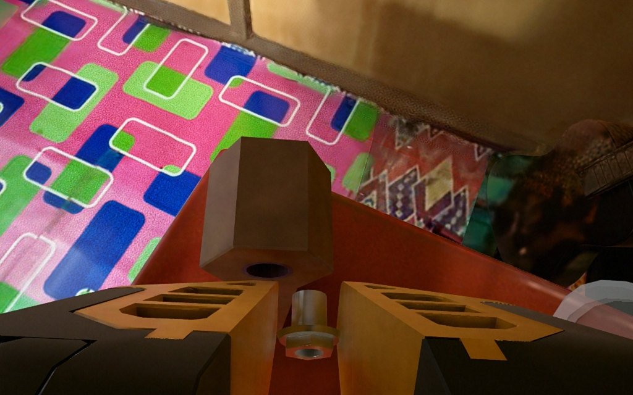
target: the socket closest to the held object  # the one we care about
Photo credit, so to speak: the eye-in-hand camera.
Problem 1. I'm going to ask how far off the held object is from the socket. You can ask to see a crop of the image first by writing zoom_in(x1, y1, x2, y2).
zoom_in(190, 165, 420, 395)
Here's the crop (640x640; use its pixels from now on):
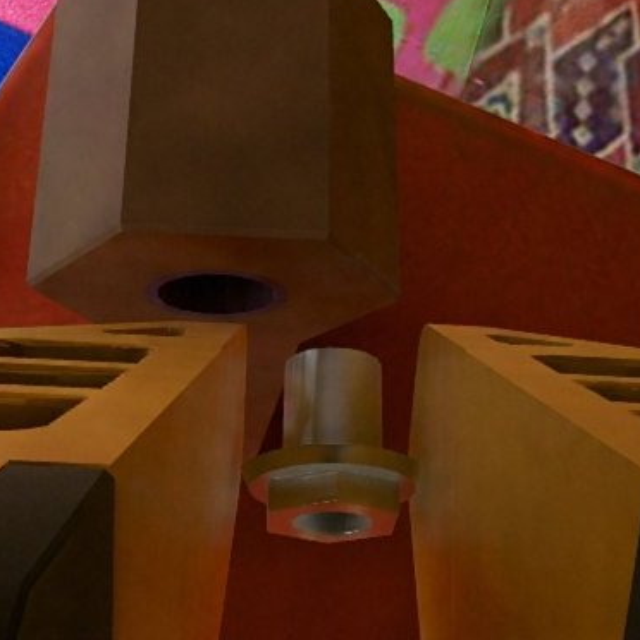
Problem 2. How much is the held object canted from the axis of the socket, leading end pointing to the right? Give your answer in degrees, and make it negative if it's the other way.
+1
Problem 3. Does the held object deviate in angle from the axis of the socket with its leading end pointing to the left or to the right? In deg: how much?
1° right
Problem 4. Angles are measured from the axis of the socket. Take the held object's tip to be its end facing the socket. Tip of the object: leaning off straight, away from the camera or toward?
Away
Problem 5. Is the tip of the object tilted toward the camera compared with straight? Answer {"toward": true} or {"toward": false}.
{"toward": false}
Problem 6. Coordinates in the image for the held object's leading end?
(333, 366)
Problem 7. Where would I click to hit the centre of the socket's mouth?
(216, 294)
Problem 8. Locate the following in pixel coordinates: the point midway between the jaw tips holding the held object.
(334, 409)
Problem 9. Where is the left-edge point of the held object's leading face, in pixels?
(284, 365)
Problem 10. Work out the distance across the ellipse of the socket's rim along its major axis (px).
118
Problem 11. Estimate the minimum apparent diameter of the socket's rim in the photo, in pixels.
40
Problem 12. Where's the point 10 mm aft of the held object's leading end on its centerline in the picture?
(332, 486)
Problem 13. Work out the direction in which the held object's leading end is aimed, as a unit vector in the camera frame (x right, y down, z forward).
[0.00, -0.84, 0.55]
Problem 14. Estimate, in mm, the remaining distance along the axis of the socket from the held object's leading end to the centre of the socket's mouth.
6.1 mm
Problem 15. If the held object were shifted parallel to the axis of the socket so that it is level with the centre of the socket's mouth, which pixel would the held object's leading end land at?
(332, 295)
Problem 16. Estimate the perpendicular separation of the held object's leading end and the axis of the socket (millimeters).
9.9
